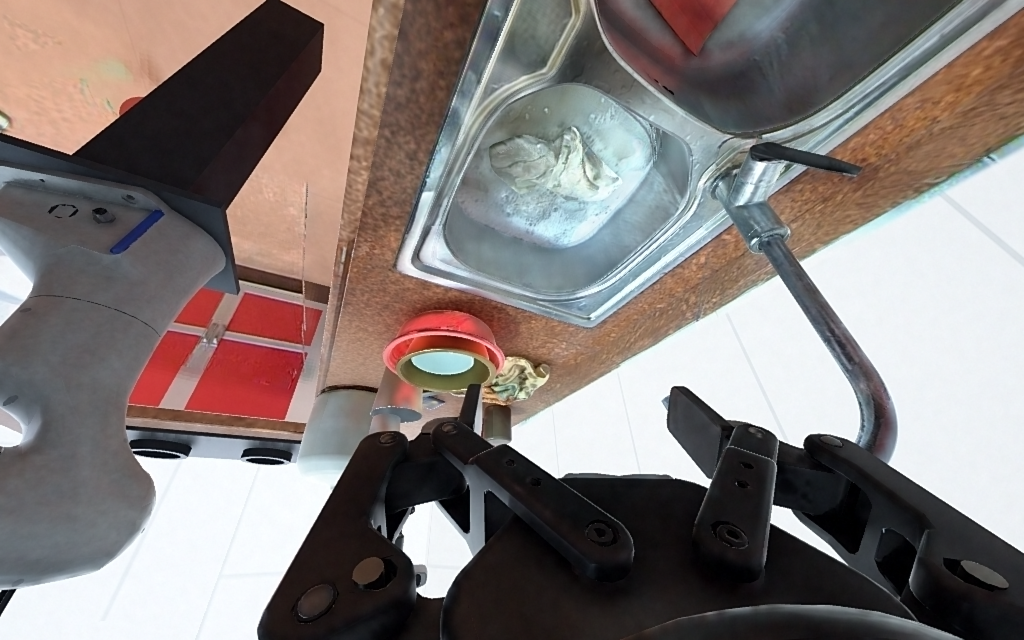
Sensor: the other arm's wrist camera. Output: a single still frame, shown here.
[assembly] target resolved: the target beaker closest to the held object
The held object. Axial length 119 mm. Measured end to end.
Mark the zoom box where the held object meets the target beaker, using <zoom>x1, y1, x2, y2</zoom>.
<zoom>320, 360, 450, 490</zoom>
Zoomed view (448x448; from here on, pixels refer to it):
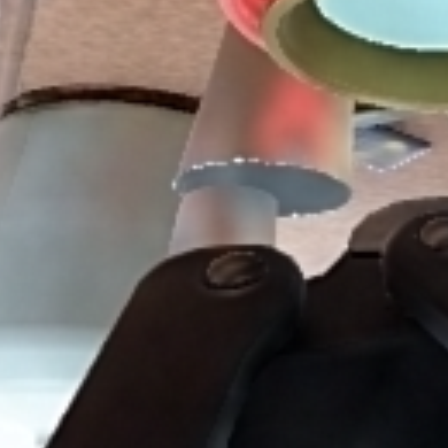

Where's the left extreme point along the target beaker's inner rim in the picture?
(174, 184)

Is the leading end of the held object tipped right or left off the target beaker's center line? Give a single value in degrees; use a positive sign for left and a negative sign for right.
2

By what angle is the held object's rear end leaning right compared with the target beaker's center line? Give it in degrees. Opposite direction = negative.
2

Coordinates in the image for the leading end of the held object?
(230, 197)

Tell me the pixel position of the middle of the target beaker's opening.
(264, 190)

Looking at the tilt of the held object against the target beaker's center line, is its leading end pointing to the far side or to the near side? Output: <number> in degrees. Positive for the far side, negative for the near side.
0

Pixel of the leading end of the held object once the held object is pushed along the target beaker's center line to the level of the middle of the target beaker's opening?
(232, 188)

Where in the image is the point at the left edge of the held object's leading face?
(184, 195)

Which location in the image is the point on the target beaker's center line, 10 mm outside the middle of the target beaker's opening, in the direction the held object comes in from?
(262, 206)

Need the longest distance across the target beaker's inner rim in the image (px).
176 px

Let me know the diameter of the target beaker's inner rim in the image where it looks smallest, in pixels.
54 px

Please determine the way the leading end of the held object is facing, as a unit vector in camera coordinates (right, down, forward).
[-0.07, -0.84, 0.54]

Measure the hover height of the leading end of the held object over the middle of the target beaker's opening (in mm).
5.6 mm
